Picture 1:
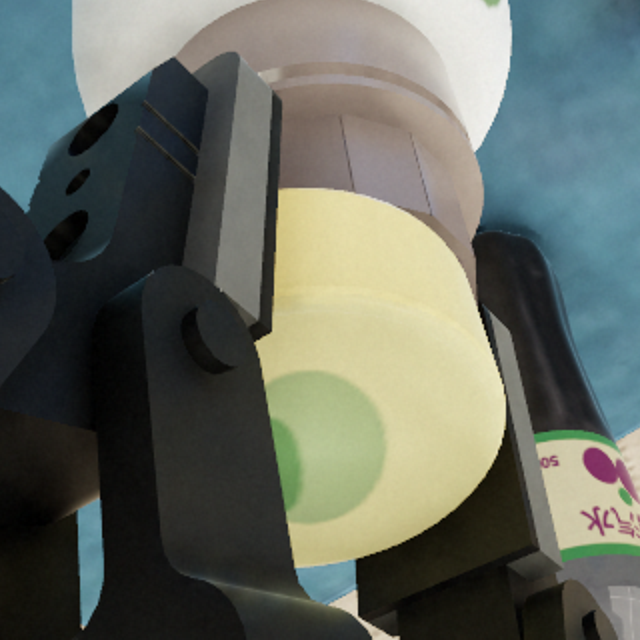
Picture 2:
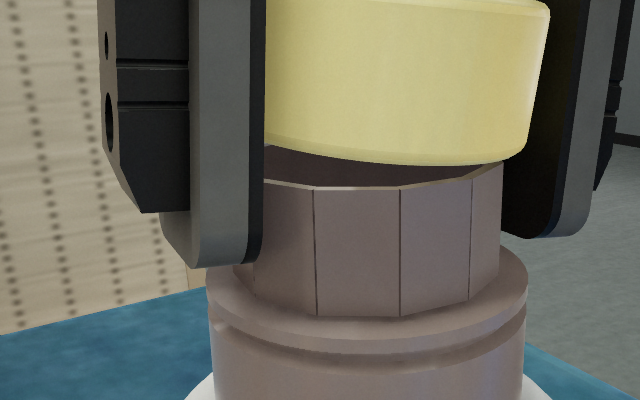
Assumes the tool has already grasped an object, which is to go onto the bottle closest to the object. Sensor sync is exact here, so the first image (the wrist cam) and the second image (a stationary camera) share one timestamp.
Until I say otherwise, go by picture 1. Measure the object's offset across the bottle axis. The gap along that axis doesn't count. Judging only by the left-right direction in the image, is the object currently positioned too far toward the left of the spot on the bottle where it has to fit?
Yes
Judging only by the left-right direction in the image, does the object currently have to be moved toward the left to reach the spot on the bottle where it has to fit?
No
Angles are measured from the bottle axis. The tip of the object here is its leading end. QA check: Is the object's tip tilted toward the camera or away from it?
The tip is tilted 7° away from the camera.
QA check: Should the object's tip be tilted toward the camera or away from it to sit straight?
The tip should be tilted 7° toward the camera.
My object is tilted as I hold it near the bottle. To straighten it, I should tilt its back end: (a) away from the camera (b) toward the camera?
a
